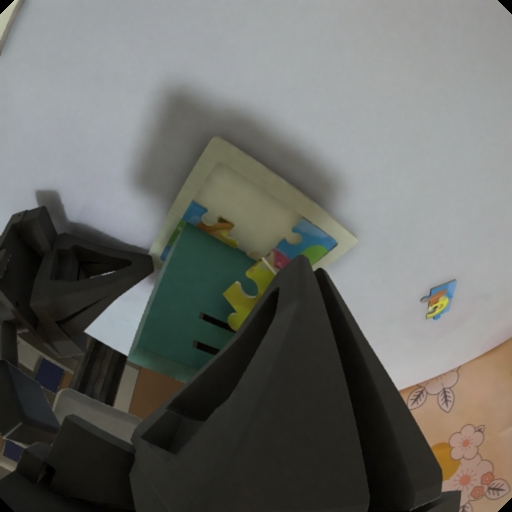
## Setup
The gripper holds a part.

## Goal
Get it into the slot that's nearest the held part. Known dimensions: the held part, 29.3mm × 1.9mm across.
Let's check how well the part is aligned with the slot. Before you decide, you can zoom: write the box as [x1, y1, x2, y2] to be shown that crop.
[170, 290, 280, 400]
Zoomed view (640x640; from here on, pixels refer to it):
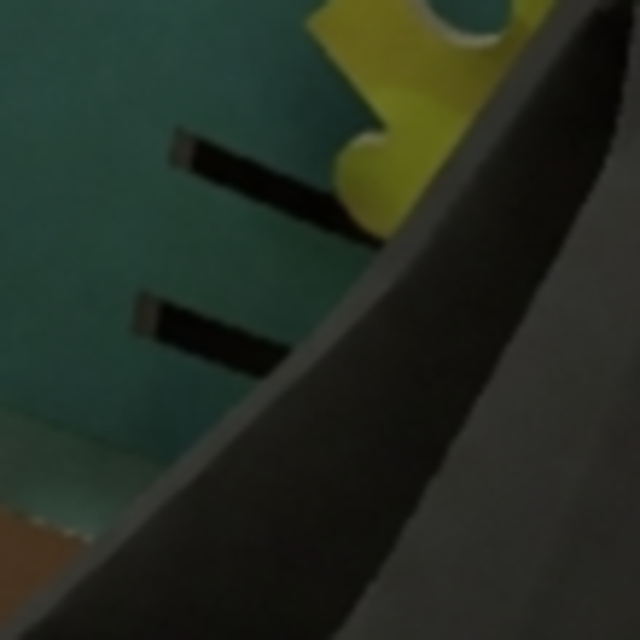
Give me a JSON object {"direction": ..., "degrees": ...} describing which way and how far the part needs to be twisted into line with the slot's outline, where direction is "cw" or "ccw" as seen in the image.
{"direction": "ccw", "degrees": 34.3}
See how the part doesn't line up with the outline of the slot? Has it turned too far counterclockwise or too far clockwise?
clockwise
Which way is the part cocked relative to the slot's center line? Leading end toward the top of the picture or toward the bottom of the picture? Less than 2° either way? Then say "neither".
neither
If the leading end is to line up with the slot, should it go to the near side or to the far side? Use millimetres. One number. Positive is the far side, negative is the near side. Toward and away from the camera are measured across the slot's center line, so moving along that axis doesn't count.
0
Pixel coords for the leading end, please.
[357, 209]
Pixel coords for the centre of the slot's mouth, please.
[351, 221]
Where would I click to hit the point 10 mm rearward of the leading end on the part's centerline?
[424, 162]
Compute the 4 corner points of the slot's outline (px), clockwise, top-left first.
[196, 136], [497, 263], [495, 296], [188, 171]
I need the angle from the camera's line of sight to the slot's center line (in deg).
39.8°
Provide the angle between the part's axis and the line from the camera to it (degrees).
41.0°
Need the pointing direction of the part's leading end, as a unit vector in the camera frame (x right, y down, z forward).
[-0.60, 0.57, 0.56]
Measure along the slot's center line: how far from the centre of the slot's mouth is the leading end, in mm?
1 mm
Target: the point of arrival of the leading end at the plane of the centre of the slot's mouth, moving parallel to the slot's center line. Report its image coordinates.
[350, 214]
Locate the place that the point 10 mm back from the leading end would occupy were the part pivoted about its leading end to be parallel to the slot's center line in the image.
[423, 163]
